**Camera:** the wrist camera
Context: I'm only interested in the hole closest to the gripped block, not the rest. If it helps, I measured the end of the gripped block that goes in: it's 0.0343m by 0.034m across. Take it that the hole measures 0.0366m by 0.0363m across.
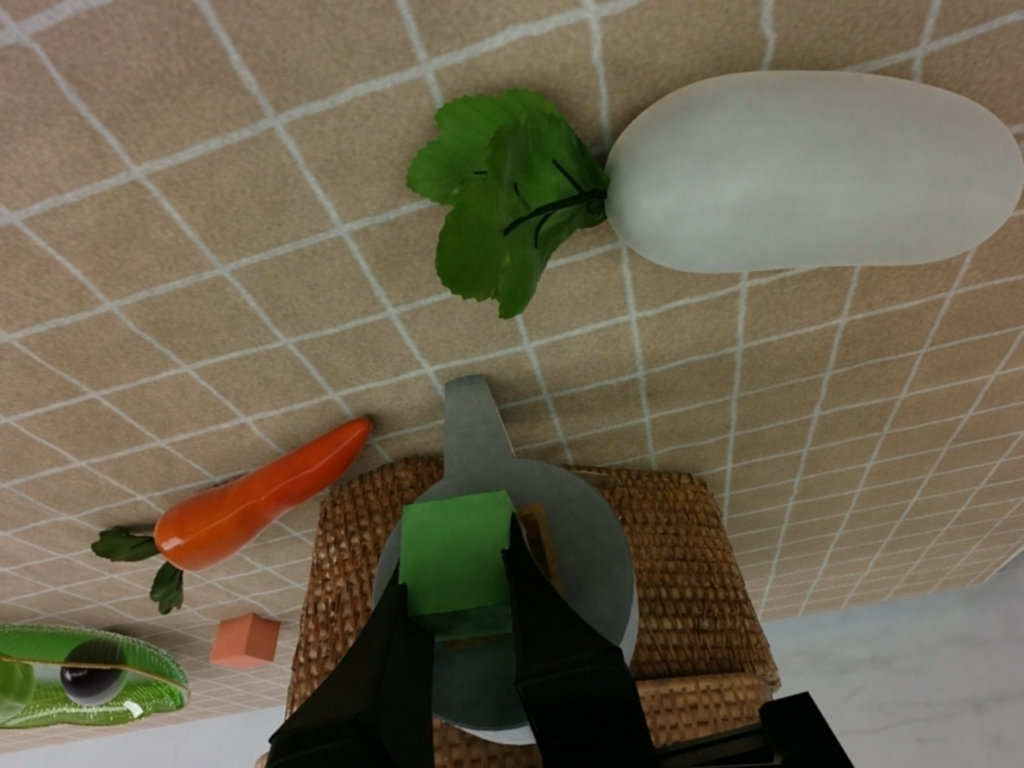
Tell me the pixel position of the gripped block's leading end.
(483,584)
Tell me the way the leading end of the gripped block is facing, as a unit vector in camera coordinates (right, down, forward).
[0.21, 0.60, 0.78]
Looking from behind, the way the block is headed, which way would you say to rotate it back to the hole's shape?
Counterclockwise.
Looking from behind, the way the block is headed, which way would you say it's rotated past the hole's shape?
Clockwise.
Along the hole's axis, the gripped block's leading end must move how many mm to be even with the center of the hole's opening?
1.0 mm
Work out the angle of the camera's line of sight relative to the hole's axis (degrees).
24
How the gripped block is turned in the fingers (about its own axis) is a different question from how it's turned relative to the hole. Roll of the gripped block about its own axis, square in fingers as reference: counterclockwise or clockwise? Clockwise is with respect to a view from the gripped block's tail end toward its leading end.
clockwise
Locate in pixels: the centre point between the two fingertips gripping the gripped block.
(468,556)
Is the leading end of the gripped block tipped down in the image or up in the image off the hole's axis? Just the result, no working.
up
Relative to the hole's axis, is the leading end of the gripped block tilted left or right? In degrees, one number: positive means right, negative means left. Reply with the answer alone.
-1
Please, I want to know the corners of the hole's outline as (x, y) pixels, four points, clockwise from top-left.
(442,538), (535,511), (559,611), (454,640)
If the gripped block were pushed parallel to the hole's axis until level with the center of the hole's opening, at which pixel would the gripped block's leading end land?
(483,585)
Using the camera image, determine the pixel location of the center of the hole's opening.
(497,572)
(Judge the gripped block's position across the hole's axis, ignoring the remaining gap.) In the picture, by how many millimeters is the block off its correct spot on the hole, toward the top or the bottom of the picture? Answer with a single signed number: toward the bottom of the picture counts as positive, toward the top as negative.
+4.1 mm
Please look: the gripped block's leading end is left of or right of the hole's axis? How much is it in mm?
4.7 mm left
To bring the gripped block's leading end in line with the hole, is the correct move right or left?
right
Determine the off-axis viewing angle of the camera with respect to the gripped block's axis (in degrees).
22
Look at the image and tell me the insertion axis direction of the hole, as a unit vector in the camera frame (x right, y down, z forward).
[0.22, 0.62, 0.75]
